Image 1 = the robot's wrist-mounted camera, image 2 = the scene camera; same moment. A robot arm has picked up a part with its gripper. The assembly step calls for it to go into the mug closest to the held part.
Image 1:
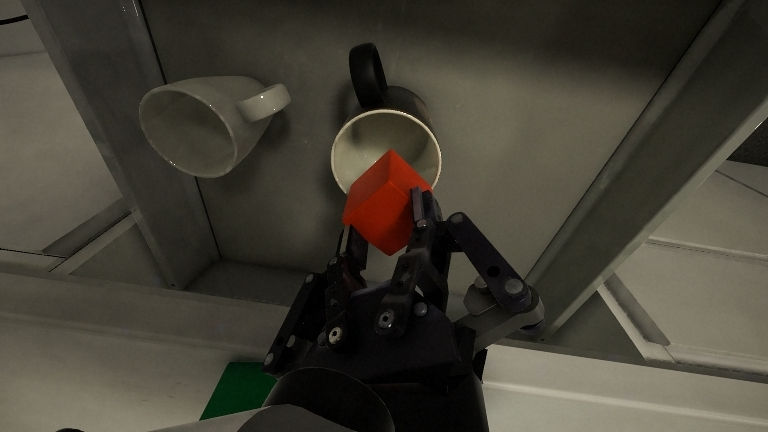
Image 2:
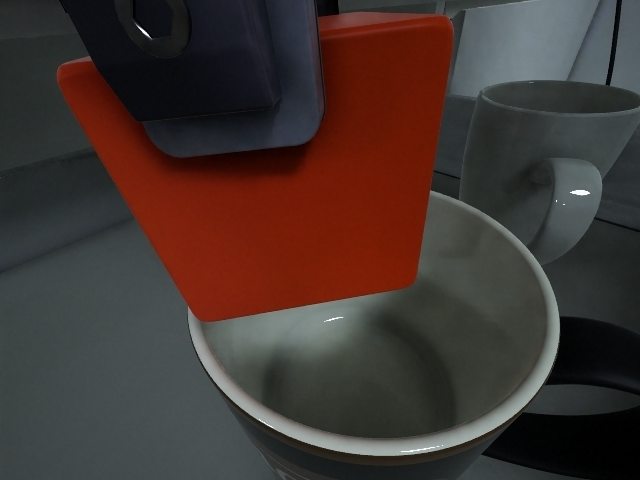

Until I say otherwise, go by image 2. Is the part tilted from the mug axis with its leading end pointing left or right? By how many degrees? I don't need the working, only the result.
2 degrees right

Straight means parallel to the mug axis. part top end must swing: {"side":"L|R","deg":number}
{"side":"R","deg":2}

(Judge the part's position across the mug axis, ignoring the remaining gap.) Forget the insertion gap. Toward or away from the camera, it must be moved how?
Toward the camera

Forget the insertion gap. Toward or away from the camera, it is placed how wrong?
Too far away from the camera

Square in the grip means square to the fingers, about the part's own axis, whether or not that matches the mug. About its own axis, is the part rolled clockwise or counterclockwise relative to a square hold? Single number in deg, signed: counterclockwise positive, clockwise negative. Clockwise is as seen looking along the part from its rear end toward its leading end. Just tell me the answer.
+14
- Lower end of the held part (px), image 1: (391, 186)
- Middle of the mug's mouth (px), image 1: (385, 166)
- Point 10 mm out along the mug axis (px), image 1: (384, 172)
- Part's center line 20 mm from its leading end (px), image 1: (390, 199)
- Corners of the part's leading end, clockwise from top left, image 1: (350, 185), (391, 147), (432, 187), (391, 218)
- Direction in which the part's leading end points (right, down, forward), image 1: [0.04, -0.62, 0.79]
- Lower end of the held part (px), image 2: (299, 240)
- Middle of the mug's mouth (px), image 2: (359, 256)
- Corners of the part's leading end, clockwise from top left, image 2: (222, 209), (362, 187), (416, 288), (196, 327)
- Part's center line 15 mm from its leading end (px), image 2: (291, 195)
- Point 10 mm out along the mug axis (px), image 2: (360, 227)
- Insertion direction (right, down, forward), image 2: [0.06, 0.78, 0.63]
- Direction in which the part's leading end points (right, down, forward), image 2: [0.10, 0.77, 0.63]
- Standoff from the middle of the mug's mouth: 1.7 mm
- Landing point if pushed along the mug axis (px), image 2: (299, 245)
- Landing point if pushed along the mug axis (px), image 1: (391, 185)

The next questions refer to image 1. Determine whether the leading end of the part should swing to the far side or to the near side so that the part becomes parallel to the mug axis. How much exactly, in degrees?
1 degree to the far side

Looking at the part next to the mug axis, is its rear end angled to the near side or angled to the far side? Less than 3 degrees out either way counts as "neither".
neither

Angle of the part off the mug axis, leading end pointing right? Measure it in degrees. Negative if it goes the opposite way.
-2

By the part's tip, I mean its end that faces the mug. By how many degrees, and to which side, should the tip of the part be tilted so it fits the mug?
2° to the right

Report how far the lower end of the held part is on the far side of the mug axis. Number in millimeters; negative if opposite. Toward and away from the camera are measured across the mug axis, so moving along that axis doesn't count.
+16.4

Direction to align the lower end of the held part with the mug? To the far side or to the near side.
Near side
